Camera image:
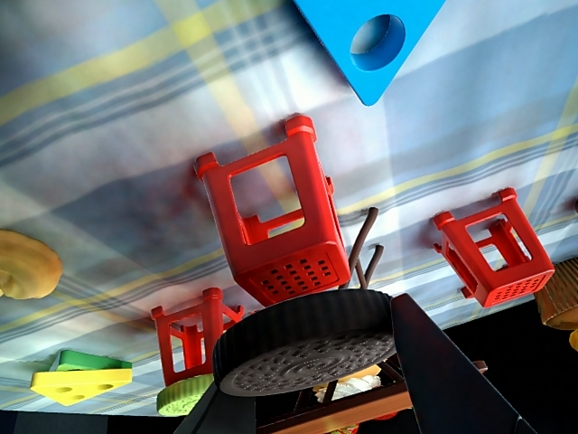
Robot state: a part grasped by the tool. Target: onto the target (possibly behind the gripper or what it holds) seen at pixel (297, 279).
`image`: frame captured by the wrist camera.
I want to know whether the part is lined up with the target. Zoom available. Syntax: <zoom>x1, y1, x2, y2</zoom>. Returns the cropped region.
<zoom>130, 170, 390, 430</zoom>
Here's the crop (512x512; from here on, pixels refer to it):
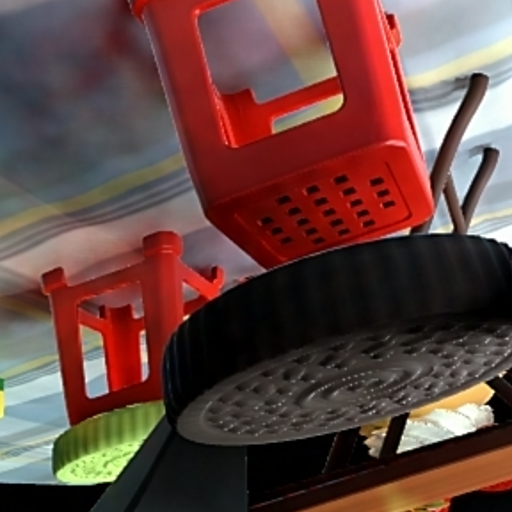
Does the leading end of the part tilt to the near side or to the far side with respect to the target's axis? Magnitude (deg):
far side, 1°
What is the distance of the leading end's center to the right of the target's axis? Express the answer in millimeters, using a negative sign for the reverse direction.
-1.1
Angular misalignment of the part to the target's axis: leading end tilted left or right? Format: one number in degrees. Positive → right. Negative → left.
0
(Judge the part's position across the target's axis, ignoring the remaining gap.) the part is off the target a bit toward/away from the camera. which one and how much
toward, 3.1 mm
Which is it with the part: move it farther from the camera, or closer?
Move it farther from the camera, 3.1 mm.
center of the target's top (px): (329, 216)
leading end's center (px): (347, 317)
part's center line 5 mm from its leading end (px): (357, 358)
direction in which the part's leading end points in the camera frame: [-0.22, -0.78, 0.59]
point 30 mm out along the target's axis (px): (391, 449)
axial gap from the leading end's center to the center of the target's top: 15.2 mm
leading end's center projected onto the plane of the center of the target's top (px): (319, 208)
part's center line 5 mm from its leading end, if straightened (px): (358, 358)
